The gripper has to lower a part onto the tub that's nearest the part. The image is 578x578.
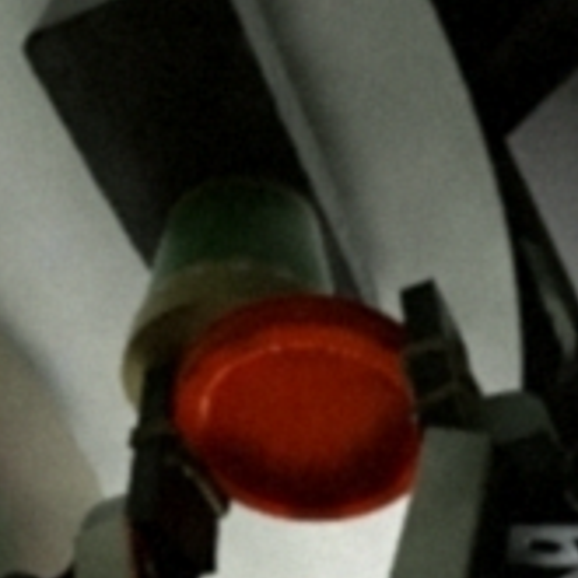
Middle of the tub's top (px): (236, 384)
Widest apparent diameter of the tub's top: 232 px
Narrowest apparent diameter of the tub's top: 158 px
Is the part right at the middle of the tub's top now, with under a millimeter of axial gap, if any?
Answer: No
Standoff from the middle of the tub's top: 10 mm
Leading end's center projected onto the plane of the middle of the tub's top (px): (308, 371)
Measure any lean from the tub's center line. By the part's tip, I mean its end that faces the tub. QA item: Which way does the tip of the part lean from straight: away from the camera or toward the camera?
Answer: The tip leans 8.7° away from the camera.
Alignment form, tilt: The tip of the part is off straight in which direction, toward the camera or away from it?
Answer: The tip is off straight by 8.7° away from the camera.
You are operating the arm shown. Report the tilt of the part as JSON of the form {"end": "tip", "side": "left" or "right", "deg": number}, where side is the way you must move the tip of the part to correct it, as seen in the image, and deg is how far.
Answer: {"end": "tip", "side": "left", "deg": 6.3}
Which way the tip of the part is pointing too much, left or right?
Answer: It points too much to the right.
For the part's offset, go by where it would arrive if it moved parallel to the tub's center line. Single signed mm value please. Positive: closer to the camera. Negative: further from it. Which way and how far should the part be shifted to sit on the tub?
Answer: -4
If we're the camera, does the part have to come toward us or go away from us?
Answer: away from us
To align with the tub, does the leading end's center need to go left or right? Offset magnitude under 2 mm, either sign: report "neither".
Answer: Left
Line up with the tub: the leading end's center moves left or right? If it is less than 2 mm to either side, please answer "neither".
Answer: Left
